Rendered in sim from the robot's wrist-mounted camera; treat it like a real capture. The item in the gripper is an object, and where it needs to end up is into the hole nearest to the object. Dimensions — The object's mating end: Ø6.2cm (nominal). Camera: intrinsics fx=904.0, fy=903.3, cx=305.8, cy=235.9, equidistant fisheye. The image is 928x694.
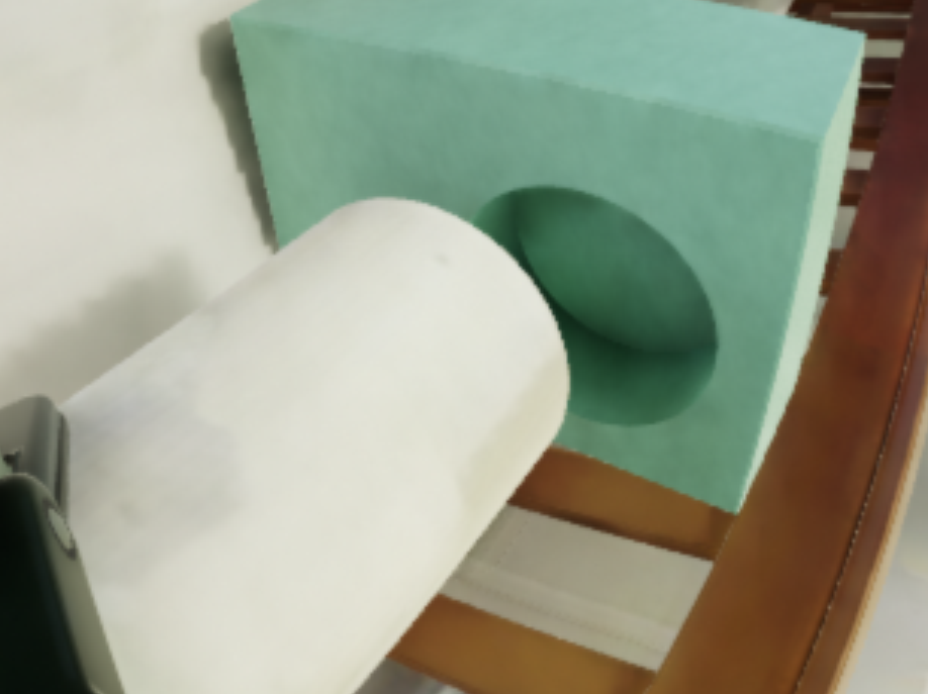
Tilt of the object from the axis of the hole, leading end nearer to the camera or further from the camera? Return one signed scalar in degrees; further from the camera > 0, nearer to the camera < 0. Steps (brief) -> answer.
If it were straight, the object would be seen about 54° from end-on
It's seen about 47° from end-on
Its back end leans 54 - 47 = 7° nearer to the camera, so its leading end points further from the camera
=> 7
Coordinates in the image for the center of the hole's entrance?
x=580, y=315
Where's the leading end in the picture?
x=425, y=343
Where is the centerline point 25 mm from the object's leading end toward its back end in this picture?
x=349, y=416
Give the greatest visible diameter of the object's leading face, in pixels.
317
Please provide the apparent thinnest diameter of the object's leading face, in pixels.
218
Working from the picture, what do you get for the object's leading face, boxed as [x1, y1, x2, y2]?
[300, 196, 570, 471]
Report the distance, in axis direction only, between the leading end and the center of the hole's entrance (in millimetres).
31.3
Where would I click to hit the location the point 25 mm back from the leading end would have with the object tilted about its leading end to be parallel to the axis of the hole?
x=347, y=427
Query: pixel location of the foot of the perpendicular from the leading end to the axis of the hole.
x=508, y=410
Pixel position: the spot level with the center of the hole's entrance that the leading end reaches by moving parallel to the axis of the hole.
x=504, y=256
